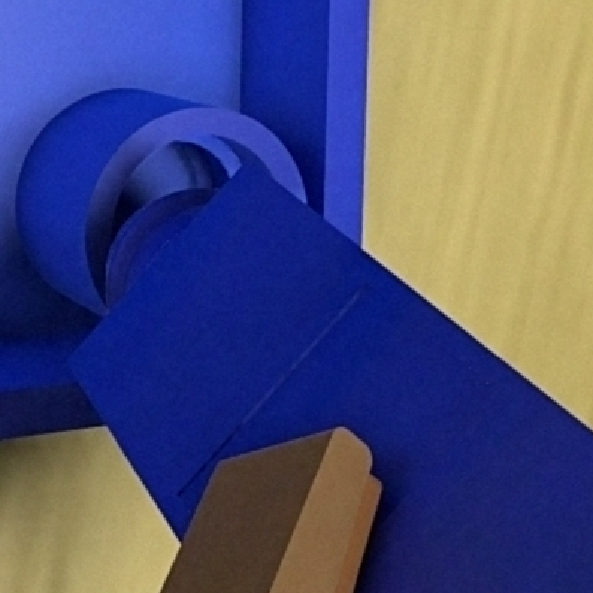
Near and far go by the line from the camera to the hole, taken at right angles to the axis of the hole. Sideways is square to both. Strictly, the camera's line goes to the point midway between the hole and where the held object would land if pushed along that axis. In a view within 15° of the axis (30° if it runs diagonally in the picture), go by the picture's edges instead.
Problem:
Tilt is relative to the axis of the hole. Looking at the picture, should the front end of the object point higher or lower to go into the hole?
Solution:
lower
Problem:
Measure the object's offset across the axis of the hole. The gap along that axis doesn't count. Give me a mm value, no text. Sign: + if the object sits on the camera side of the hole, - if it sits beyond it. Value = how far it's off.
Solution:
2.2
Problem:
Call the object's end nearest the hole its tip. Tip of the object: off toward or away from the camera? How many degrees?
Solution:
Away, 4°
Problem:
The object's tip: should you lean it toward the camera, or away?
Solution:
toward
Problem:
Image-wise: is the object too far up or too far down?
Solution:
Too far down
